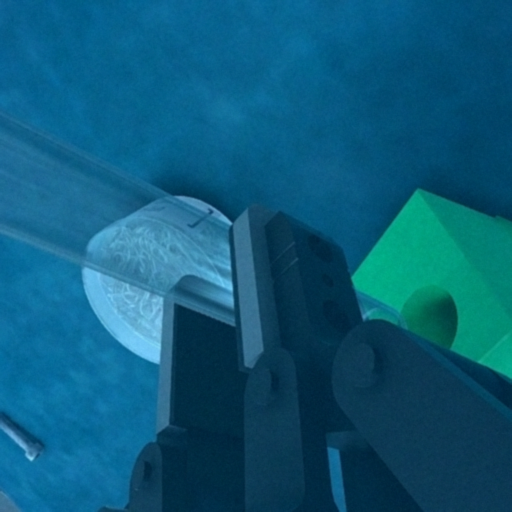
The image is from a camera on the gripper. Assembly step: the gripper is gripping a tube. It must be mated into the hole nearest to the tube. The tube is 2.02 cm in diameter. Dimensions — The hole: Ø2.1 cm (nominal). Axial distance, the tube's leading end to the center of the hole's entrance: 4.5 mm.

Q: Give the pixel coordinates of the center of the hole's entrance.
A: (425, 325)
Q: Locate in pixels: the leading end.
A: (378, 342)
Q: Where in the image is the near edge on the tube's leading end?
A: (406, 351)
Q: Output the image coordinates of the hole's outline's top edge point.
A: (434, 284)
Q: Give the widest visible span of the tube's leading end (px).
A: 76
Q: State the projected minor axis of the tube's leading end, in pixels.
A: 55
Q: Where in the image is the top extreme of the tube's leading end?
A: (390, 306)
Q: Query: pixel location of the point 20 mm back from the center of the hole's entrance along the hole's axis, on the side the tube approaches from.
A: (360, 308)
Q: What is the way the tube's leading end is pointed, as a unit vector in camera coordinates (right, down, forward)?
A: [0.79, 0.39, 0.48]
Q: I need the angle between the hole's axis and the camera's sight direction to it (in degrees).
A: 48
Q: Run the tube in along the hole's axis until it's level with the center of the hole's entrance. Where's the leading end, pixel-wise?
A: (391, 345)
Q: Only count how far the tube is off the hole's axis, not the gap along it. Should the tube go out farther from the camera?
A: No
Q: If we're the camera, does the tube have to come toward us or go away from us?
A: toward us
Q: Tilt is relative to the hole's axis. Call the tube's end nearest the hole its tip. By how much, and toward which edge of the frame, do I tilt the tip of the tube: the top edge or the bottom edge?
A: 8° toward the top edge
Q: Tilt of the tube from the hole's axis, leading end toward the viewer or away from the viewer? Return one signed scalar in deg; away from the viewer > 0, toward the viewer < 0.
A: 7
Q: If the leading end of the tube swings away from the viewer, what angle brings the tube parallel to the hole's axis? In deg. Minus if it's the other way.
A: -7
